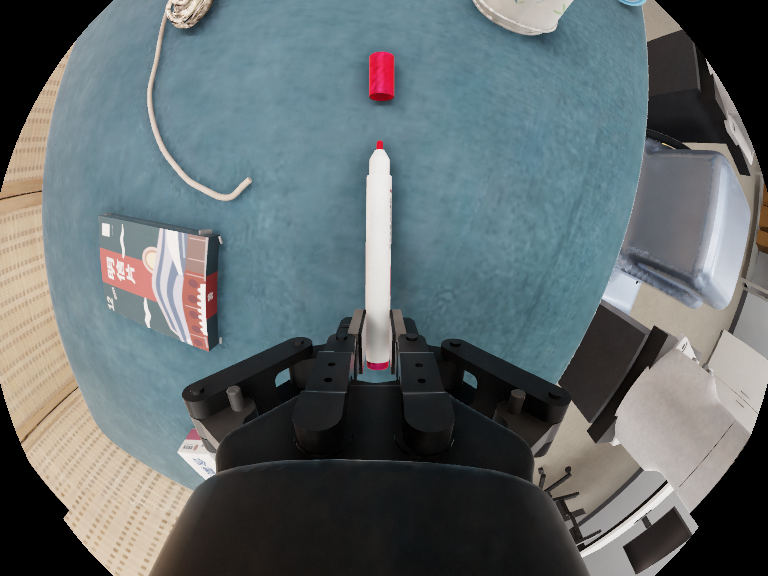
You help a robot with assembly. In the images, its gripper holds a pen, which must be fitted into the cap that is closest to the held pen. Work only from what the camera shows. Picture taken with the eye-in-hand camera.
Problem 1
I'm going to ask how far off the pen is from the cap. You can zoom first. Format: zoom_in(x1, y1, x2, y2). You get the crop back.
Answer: zoom_in(320, 70, 440, 190)
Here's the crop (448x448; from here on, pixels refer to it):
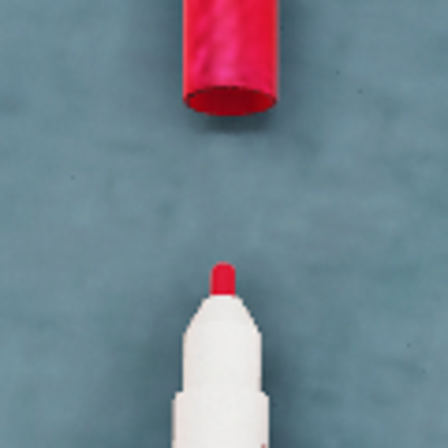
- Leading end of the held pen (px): [223, 265]
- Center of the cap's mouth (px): [230, 102]
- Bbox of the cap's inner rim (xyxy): [189, 88, 271, 114]
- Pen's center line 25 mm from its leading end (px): [221, 404]
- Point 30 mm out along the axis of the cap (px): [229, 266]
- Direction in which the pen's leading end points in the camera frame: [0.01, -1.00, -0.07]
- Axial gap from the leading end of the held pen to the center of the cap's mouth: 30 mm
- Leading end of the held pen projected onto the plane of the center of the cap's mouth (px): [224, 98]
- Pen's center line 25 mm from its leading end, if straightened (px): [223, 412]

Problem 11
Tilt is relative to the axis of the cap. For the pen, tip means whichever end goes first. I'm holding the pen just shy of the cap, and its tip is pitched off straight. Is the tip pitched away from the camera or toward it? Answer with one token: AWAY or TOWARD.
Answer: AWAY

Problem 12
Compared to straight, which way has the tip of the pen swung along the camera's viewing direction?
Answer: Away from the camera

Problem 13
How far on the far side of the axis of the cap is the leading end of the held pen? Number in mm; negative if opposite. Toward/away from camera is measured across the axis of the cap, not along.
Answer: -2

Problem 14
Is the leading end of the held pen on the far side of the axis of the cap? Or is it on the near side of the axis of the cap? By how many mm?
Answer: Near side, 2 mm
